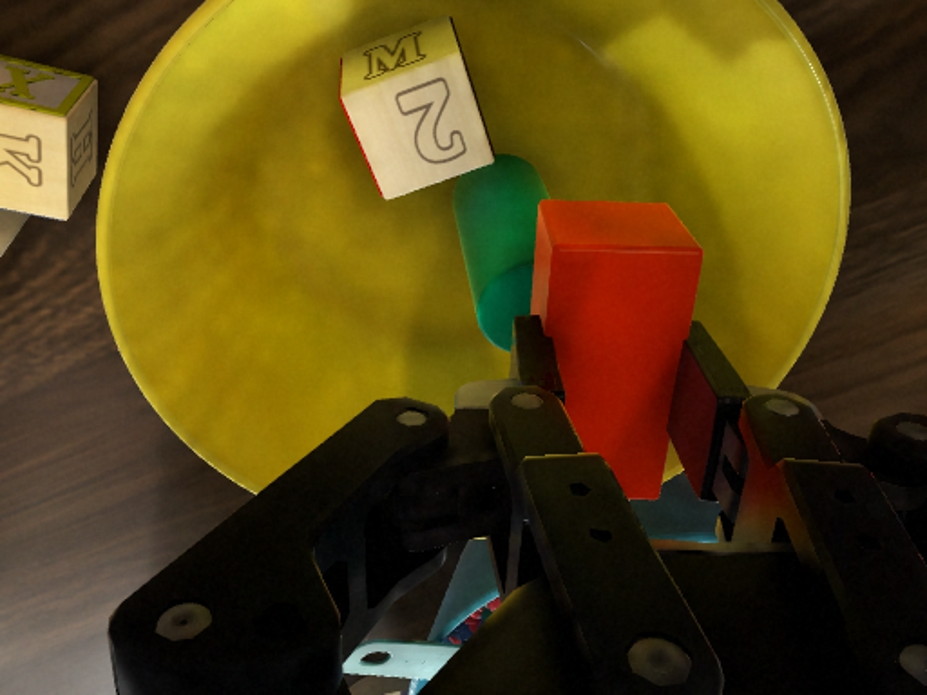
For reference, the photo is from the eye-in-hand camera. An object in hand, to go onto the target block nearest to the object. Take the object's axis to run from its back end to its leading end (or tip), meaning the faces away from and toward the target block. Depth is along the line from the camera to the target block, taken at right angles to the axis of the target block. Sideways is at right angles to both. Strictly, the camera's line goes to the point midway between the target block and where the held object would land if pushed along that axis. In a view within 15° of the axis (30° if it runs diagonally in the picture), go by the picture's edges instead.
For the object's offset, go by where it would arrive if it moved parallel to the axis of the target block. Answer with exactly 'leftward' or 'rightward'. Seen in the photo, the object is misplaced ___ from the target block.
rightward

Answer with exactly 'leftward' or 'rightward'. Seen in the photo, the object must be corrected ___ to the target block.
leftward

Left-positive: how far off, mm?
-11.5 mm

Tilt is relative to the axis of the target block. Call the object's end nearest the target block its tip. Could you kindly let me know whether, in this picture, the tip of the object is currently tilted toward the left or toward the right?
The tip is tilted toward the right.

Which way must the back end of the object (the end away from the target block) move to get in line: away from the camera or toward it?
Away from the camera

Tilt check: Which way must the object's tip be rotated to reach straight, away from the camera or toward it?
The tip must be rotated 12° toward the camera.

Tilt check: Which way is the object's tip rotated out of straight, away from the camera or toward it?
The tip is rotated 12° away from the camera.
